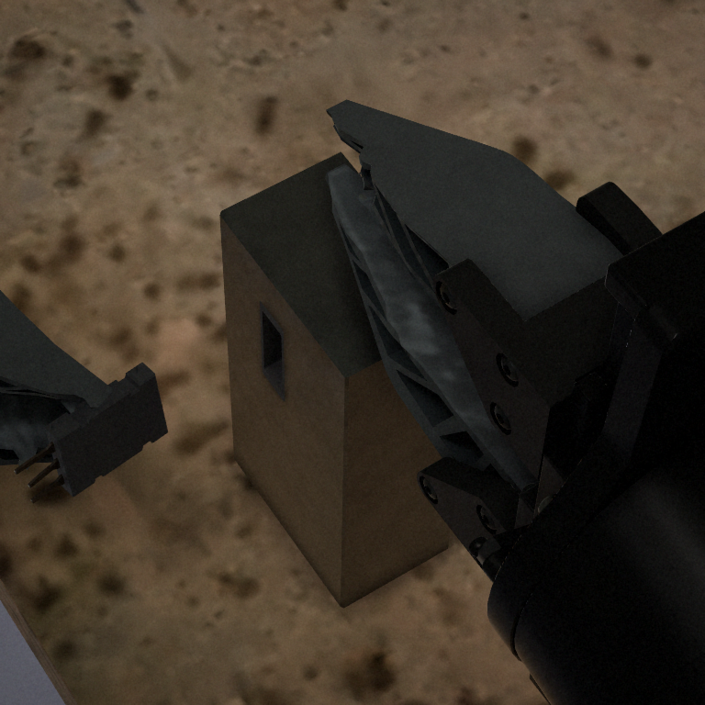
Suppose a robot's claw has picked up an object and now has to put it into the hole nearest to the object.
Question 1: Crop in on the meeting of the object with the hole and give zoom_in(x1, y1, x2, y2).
zoom_in(0, 180, 430, 610)
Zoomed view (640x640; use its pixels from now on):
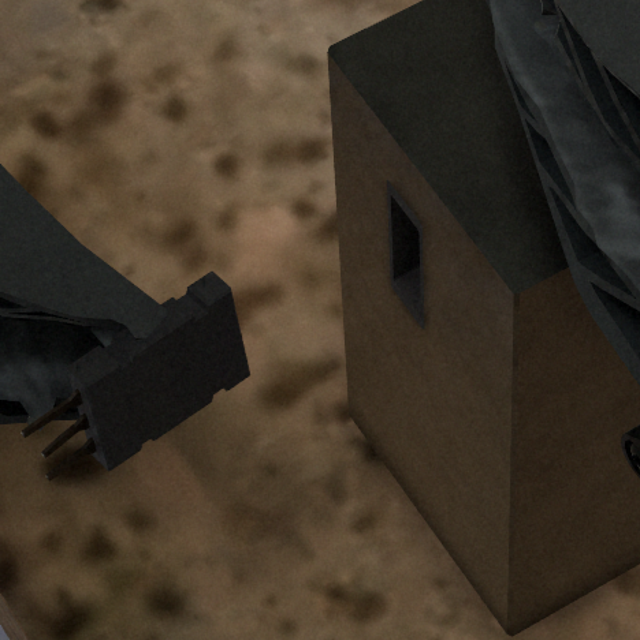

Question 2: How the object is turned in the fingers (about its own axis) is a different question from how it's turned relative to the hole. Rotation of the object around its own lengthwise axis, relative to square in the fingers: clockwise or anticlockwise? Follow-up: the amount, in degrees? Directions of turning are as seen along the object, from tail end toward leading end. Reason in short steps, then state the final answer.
Across its leading end, its midline runs from [221, 314] to [242, 333]
Square in the fingers, that would run from [221, 312] to [242, 335]
So it's rolled about 12° anticlockwise
Answer: 12° anticlockwise

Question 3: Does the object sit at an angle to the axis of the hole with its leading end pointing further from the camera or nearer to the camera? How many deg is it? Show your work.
If it were straight, the object would be seen about 77° from end-on
It's seen about 72° from end-on
Its tail end leans 77 - 72 = 5° nearer to the camera, so its leading end points further from the camera
Answer: 5° further

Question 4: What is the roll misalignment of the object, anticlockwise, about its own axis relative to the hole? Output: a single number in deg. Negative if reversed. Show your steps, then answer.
Across its leading end, its midline runs from [221, 314] to [242, 333]
Matched to the hole, that would run from [221, 312] to [242, 334]
So it's rolled about 9° anticlockwise
Answer: 9

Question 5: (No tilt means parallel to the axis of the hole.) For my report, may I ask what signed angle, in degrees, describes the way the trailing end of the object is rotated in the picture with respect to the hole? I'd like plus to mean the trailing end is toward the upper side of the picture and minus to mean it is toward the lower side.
-6°

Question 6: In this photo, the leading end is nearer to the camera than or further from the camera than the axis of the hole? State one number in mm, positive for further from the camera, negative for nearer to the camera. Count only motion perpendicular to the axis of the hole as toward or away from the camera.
8.3

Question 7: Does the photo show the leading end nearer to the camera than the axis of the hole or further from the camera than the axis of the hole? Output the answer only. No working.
further

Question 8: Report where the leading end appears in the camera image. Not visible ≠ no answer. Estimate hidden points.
[232, 323]

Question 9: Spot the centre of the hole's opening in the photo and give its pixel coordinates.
[406, 256]

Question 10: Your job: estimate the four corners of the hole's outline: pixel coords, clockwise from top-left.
[390, 193], [419, 231], [421, 317], [393, 280]

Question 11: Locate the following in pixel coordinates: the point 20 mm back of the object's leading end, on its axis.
[119, 399]

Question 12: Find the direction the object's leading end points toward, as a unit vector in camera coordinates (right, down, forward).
[0.76, -0.53, 0.38]

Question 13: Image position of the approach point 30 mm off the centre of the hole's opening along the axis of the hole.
[224, 351]

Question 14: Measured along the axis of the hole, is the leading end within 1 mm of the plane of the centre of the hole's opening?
no

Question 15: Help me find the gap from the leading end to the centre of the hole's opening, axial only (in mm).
25.2

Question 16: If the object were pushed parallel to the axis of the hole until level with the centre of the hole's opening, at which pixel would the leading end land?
[382, 245]

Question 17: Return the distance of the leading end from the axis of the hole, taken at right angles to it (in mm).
8.8
